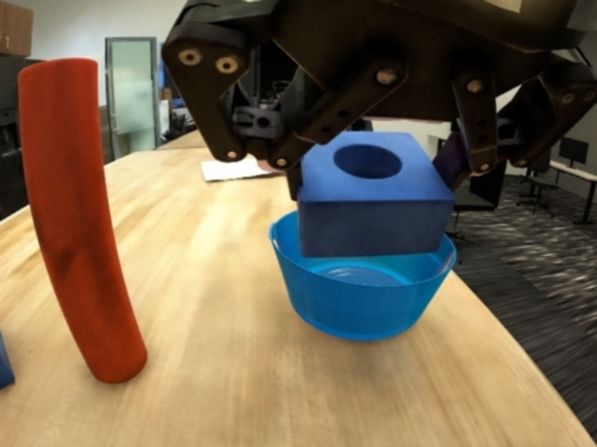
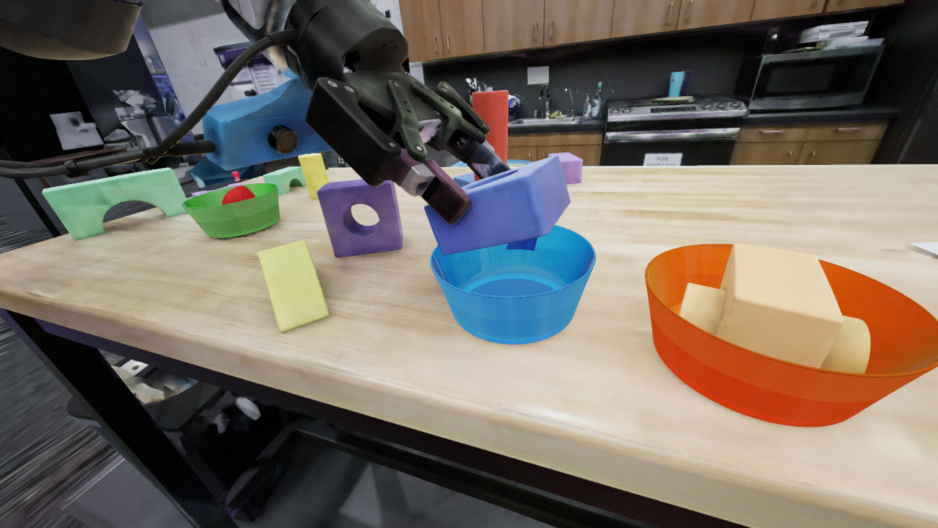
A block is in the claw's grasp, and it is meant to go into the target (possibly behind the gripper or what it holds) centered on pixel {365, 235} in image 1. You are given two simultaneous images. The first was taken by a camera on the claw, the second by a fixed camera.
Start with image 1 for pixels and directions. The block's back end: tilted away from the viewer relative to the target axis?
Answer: No
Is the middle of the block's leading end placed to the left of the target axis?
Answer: Yes
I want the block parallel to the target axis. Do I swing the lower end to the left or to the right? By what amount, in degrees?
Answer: Right, 2°
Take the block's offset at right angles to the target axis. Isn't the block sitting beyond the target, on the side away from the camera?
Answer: No
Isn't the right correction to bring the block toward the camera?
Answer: No
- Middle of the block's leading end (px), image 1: (360, 212)
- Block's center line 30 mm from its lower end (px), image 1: (365, 169)
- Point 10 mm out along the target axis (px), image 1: (366, 220)
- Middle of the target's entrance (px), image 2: (510, 252)
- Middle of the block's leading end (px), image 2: (509, 228)
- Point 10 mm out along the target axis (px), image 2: (509, 239)
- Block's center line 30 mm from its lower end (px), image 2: (496, 189)
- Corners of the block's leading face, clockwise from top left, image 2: (441, 258), (484, 223), (571, 201), (547, 237)
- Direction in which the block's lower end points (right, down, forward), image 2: [0.34, 0.90, 0.28]
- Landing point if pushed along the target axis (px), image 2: (510, 248)
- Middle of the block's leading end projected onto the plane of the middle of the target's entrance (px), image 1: (357, 236)
